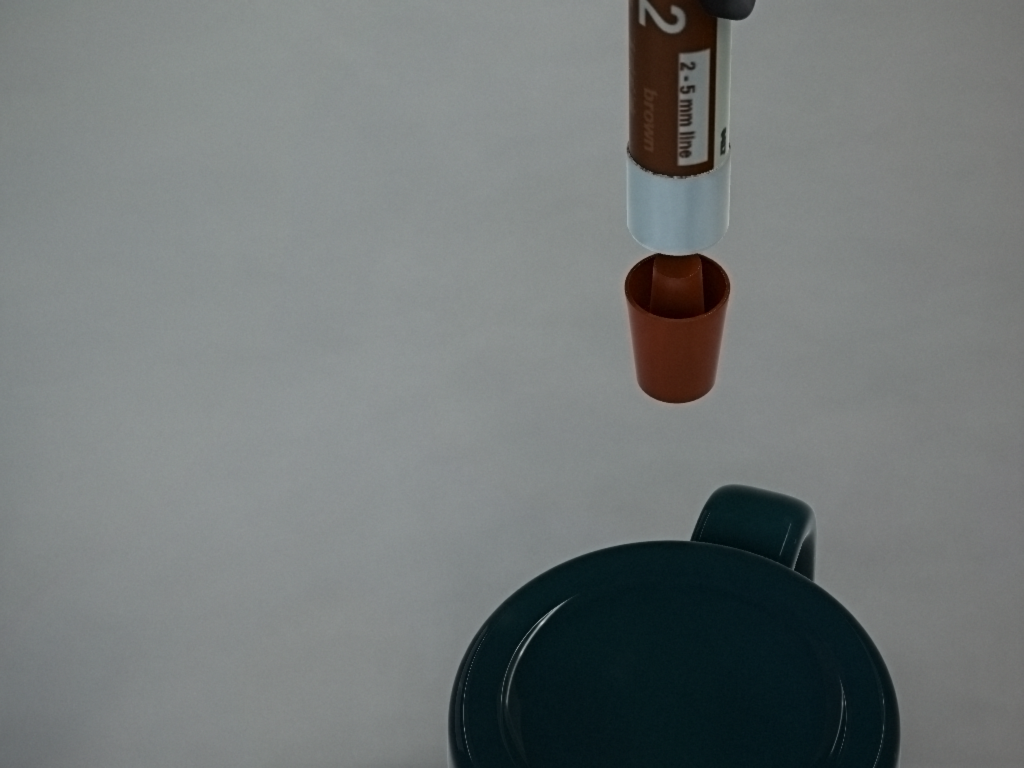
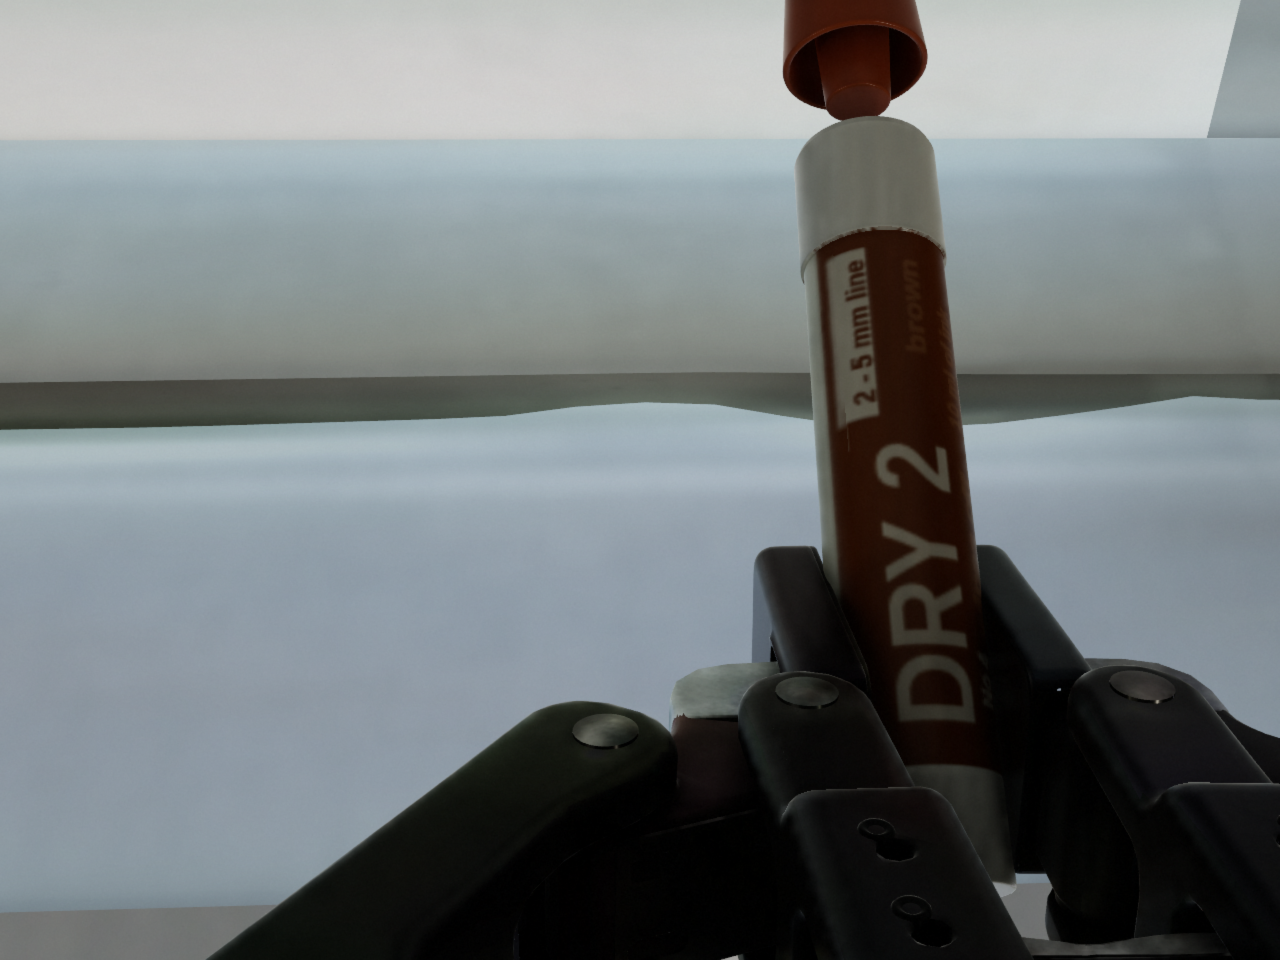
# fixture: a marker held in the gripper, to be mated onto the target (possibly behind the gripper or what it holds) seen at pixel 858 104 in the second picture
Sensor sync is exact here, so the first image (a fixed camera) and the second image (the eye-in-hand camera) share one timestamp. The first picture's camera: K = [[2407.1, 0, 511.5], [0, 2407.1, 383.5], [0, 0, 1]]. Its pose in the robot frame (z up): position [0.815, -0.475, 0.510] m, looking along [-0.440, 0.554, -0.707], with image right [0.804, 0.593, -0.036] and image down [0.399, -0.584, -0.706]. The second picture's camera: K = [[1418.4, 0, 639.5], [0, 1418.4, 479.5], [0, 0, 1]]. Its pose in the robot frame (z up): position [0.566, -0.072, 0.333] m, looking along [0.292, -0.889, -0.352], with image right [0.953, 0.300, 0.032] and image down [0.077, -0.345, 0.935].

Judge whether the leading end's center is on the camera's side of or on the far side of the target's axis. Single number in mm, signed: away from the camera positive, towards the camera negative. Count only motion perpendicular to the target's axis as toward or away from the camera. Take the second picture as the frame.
-0.1

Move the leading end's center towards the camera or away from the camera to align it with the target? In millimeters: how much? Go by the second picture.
away, 0.1 mm

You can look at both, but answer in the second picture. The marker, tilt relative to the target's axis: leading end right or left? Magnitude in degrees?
0 degrees

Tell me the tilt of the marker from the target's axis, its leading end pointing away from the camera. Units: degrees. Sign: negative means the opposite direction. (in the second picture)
5

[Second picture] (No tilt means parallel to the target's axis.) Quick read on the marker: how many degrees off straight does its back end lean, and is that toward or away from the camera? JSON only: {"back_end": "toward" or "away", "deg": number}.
{"back_end": "toward", "deg": 5}
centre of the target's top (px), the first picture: (677, 262)
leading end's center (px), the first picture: (677, 226)
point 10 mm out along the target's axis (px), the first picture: (678, 219)
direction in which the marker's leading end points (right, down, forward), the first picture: [0.03, 0.76, 0.65]
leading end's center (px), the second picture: (863, 158)
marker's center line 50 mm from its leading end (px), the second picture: (898, 518)
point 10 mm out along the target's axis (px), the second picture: (865, 170)
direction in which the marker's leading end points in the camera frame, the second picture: [-0.01, -0.91, 0.42]
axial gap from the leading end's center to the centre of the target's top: 8.2 mm
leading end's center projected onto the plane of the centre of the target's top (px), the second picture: (857, 103)
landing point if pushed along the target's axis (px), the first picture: (677, 261)
